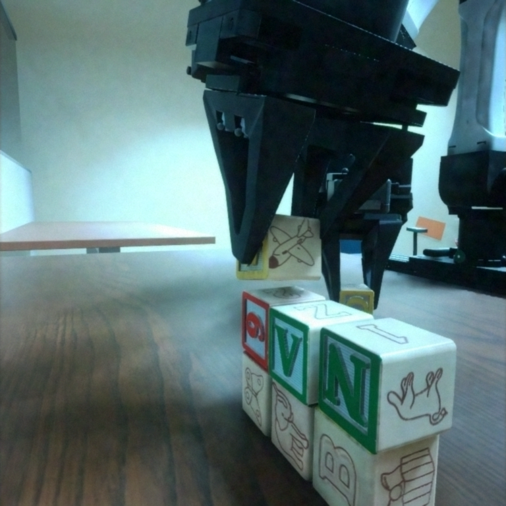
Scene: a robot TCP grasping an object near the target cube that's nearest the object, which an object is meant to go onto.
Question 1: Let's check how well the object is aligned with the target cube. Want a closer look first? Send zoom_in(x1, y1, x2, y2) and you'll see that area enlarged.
zoom_in(210, 160, 390, 340)
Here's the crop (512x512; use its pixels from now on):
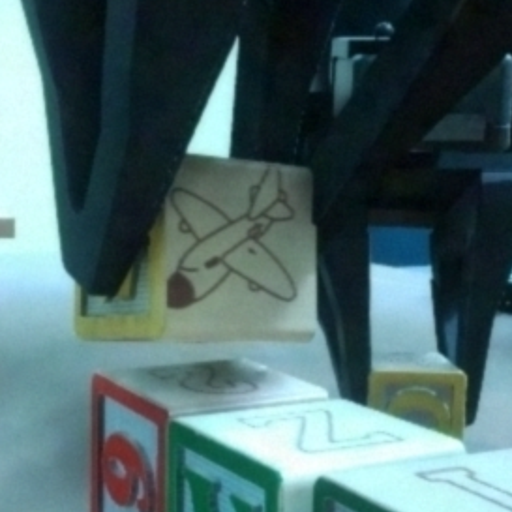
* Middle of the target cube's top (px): (207, 378)
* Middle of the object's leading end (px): (191, 341)
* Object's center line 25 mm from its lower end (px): (192, 197)
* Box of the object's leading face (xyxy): [72, 339, 316, 343]
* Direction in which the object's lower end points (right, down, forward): [-0.02, 1.00, -0.08]
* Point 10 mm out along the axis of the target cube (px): (208, 319)
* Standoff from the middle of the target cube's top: 5.2 mm
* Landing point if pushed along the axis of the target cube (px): (190, 371)
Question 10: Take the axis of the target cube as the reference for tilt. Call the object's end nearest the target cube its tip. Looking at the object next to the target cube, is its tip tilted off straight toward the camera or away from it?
Its tip is tilted off toward the camera.
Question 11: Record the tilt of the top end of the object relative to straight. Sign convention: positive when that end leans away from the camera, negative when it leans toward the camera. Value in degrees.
11.5°
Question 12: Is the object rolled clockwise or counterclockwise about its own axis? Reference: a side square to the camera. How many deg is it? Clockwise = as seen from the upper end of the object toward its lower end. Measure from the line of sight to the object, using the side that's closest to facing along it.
Counterclockwise, 33.0°
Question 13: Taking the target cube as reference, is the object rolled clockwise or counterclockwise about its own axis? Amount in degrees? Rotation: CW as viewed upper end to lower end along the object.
Counterclockwise, 5.2°
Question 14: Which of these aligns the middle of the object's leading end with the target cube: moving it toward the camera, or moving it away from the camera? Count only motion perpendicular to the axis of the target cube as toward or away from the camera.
Toward
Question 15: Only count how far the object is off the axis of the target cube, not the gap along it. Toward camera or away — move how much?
5.5 mm toward the camera.
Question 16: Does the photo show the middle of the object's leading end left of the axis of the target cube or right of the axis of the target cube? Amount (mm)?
Left, 2.8 mm
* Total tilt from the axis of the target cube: 11.6°
